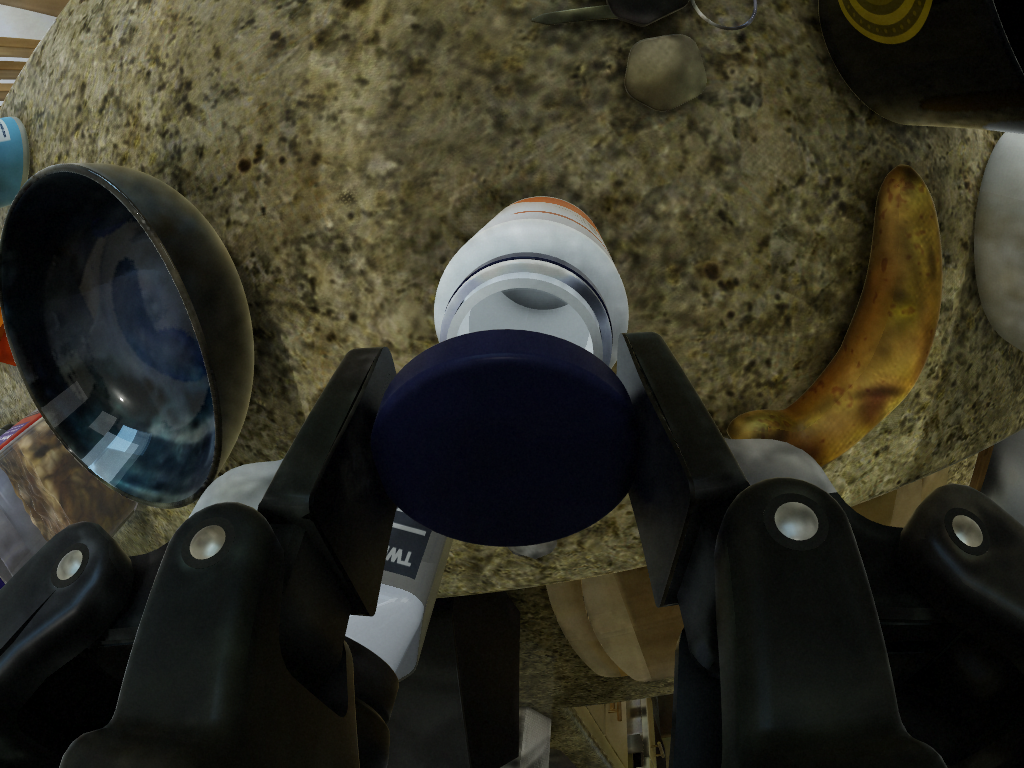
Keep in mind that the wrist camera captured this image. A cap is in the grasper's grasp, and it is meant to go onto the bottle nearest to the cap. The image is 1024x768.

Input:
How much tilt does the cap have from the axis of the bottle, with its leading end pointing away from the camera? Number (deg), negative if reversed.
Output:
-8

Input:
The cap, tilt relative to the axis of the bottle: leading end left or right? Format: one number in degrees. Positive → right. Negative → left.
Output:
-7
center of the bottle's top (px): (523, 355)
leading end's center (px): (506, 441)
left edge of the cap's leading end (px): (378, 426)
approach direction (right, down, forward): [0.10, -0.46, 0.88]
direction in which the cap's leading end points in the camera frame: [-0.01, -0.60, 0.80]

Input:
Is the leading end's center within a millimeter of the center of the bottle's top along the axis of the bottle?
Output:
no
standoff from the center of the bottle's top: 31.6 mm
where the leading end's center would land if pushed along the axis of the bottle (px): (523, 355)
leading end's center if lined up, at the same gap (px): (506, 441)
